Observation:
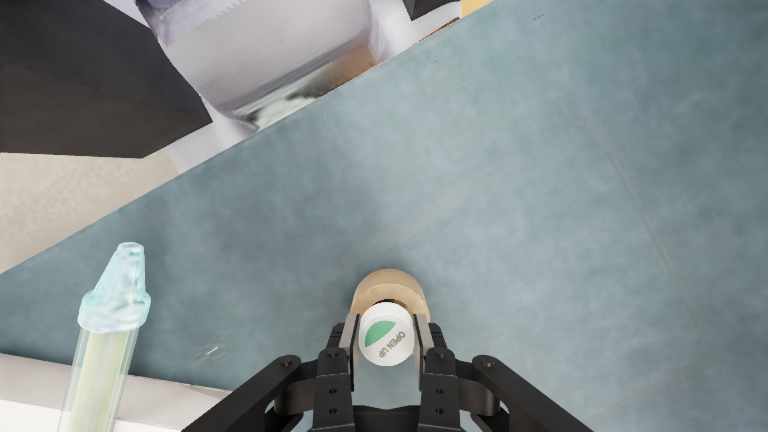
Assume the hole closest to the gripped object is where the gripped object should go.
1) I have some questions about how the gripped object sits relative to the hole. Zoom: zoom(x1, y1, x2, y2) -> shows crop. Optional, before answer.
zoom(330, 260, 460, 390)
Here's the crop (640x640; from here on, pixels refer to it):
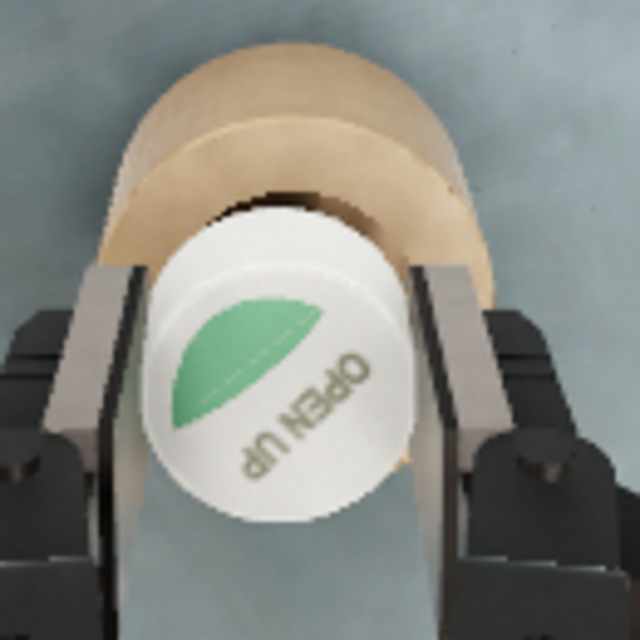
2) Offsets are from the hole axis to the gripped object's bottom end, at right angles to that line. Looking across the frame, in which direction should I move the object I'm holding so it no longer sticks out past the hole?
To the right.
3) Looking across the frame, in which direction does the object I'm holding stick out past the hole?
To the left.
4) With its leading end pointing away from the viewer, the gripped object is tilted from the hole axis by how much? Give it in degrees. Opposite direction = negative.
0
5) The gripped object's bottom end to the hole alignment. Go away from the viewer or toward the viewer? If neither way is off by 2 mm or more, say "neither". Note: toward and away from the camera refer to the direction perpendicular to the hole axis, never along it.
away
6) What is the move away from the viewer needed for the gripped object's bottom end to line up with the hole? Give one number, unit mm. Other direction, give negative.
6.1
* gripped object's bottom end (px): (277, 334)
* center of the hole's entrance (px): (293, 311)
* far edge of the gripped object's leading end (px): (280, 458)
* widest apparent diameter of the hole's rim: 251 px
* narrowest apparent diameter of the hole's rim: 235 px
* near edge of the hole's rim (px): (291, 191)
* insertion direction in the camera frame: [0.00, -0.14, 0.99]
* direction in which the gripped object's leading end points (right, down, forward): [-0.01, -0.14, 0.99]
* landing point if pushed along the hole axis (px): (277, 266)
